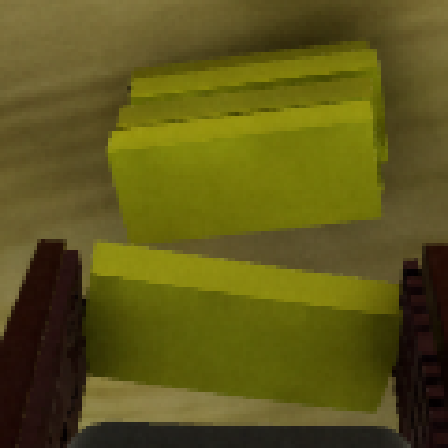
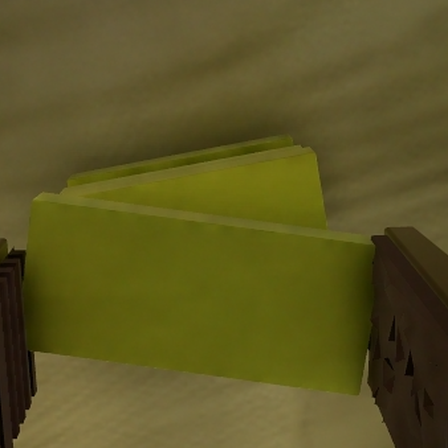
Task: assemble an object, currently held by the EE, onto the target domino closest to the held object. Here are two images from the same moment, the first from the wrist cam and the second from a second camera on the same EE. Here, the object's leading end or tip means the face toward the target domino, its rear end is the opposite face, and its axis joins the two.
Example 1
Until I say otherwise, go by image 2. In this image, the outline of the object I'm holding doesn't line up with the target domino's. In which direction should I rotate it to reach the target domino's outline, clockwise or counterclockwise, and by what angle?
Counterclockwise, 18.3°.
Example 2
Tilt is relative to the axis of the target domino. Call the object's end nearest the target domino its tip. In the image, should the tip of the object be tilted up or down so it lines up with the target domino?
up
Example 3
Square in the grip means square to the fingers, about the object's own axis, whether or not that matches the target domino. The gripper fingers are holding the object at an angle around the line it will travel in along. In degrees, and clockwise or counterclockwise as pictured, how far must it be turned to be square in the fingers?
9.5 degrees, counterclockwise
